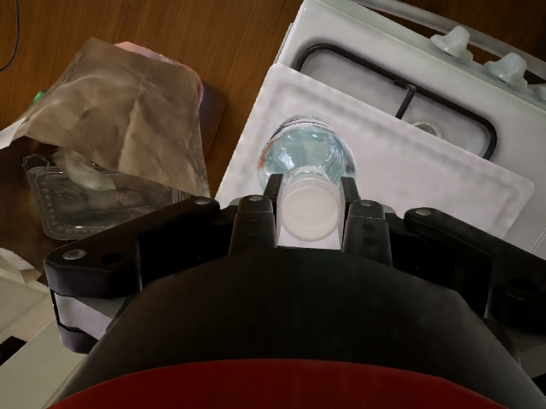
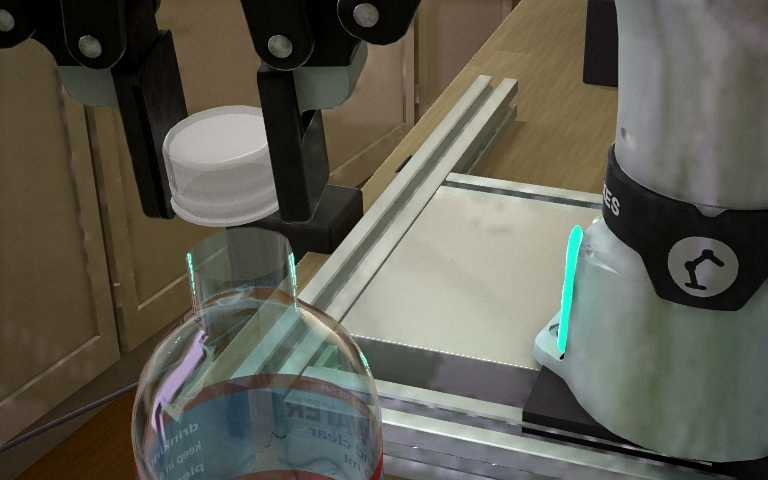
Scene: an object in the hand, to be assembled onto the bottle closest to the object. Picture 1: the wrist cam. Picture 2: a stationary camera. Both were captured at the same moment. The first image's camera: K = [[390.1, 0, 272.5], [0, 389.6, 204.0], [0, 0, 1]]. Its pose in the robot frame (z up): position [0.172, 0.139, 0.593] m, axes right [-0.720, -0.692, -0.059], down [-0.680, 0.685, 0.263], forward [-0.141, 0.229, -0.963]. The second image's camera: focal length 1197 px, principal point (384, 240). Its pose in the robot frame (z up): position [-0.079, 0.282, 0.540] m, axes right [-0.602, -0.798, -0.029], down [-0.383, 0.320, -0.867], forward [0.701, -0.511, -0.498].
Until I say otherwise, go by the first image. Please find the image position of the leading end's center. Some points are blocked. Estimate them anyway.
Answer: (310, 202)

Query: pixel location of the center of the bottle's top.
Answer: (309, 194)

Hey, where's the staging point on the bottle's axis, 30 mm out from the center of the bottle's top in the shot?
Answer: (311, 211)

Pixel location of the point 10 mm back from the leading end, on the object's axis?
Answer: (309, 211)

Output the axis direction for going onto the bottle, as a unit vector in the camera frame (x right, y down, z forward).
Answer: [0.06, -0.26, 0.96]

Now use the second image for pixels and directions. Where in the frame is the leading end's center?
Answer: (233, 190)

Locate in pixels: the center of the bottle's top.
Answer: (239, 252)

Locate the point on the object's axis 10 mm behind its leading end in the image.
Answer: (226, 152)

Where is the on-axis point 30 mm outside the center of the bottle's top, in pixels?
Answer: (227, 134)

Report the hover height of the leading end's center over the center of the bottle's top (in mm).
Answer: 16.2

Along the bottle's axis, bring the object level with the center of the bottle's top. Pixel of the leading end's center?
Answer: (240, 253)

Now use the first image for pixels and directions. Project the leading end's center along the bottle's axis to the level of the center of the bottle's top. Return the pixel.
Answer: (309, 194)

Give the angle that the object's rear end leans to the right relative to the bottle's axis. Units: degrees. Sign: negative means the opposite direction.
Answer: -3

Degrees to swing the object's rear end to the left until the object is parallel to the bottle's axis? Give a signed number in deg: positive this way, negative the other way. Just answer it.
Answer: -3

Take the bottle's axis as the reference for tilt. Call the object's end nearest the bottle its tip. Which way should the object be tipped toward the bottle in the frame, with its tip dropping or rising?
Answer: dropping

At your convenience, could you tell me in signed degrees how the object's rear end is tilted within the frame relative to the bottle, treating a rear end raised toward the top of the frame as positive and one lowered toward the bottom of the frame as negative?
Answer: -6°

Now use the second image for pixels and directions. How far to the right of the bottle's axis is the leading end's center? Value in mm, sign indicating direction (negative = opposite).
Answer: 0.2
